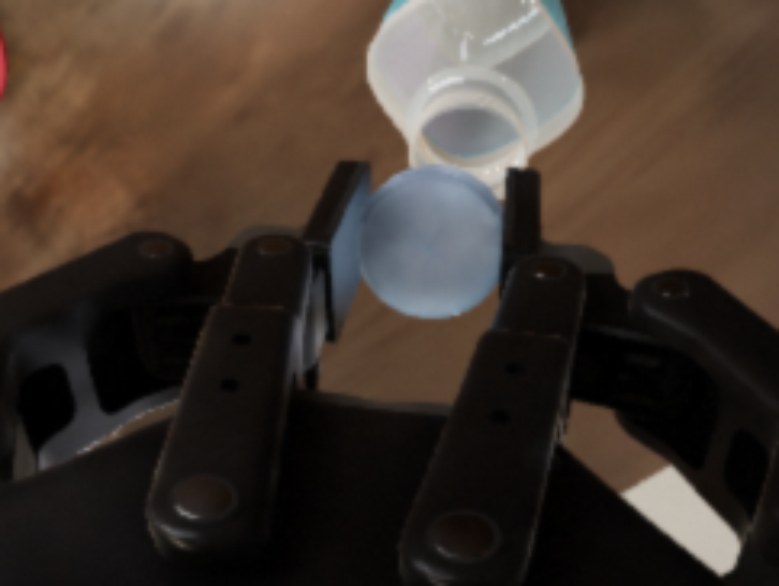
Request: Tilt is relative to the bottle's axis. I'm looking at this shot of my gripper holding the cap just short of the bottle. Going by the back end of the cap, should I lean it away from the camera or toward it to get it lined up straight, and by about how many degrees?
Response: Away from the camera, 22°

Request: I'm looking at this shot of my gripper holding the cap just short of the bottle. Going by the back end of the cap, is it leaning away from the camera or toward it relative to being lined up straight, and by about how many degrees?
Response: Toward the camera, 22°

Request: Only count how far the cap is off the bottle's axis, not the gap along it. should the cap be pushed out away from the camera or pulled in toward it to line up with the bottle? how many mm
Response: pulled in toward the camera, 12.6 mm

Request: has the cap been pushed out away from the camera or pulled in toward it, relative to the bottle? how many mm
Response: pushed out away from the camera, 12.6 mm

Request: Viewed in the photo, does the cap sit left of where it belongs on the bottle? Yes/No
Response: Yes

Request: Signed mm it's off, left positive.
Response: 4.9 mm
